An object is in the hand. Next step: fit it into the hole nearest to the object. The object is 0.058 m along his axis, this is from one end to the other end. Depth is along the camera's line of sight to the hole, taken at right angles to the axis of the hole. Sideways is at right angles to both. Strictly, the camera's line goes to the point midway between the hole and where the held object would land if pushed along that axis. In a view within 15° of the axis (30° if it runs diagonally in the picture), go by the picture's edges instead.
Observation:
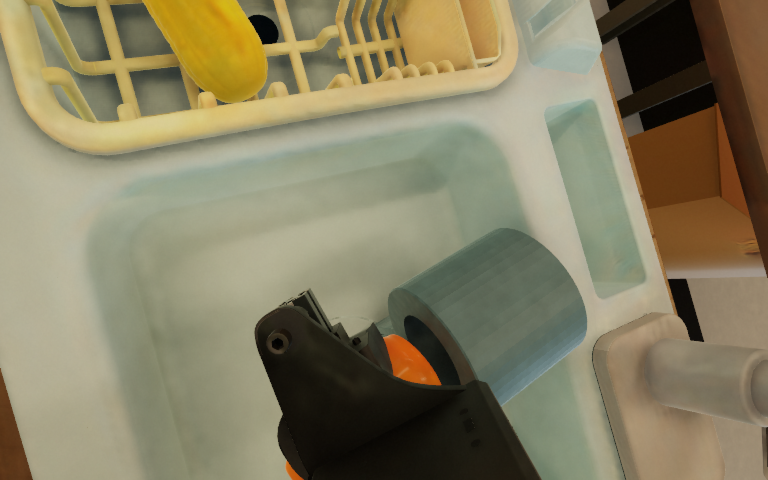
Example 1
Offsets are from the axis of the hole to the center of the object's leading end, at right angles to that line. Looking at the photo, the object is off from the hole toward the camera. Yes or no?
No

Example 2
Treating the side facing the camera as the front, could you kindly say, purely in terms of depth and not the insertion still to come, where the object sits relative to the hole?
Behind it

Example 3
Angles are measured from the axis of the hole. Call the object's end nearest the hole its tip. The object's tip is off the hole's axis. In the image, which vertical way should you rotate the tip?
Down

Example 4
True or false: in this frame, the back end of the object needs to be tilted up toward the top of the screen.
True

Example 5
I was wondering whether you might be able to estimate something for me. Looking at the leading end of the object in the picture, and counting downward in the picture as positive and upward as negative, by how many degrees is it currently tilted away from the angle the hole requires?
-7°

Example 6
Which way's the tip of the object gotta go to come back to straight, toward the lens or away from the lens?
Toward

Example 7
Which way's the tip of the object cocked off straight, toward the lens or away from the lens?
Away

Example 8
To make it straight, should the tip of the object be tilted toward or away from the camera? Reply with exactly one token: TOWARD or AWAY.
TOWARD
